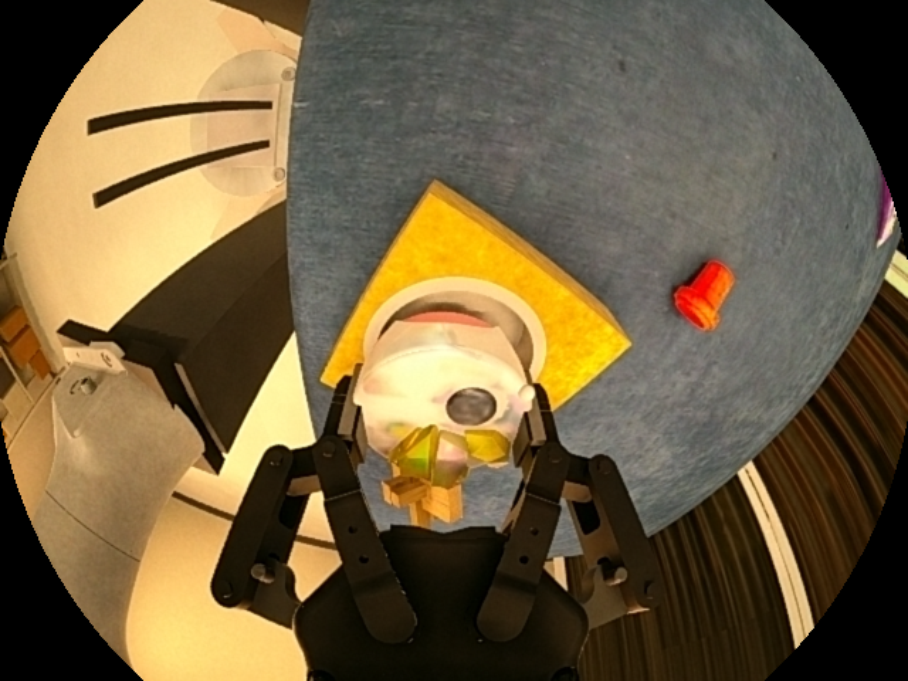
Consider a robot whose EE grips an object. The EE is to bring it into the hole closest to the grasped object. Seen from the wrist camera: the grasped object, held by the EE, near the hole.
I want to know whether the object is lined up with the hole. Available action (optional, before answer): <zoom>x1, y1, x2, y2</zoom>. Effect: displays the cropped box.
<zoom>300, 230, 620, 550</zoom>
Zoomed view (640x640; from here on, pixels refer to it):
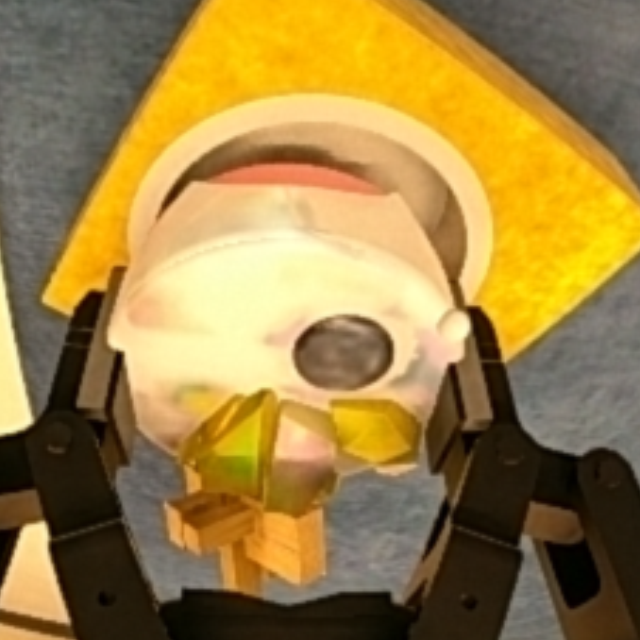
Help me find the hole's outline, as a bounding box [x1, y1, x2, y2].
[153, 121, 467, 362]
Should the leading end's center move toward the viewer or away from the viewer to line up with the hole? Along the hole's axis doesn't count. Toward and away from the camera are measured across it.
toward
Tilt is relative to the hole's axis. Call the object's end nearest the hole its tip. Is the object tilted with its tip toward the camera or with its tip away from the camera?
It's tilted 4.0° with its tip away from the camera.
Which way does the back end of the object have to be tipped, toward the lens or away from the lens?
Away from the lens
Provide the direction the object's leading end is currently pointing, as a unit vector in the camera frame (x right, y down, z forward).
[-0.03, -0.55, 0.83]
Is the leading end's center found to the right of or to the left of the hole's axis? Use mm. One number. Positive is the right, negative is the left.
-5.7
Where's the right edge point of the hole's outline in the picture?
[465, 262]
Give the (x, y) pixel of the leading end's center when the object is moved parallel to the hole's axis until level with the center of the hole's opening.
[285, 278]
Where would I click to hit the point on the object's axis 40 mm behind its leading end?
[285, 432]
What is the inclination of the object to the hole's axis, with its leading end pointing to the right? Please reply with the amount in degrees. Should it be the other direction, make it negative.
-1.4
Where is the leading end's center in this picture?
[285, 291]
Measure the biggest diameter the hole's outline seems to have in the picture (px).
314 px
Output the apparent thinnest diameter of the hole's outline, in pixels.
240 px
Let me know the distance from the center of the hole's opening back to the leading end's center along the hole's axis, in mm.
4.2 mm
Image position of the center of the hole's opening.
[310, 261]
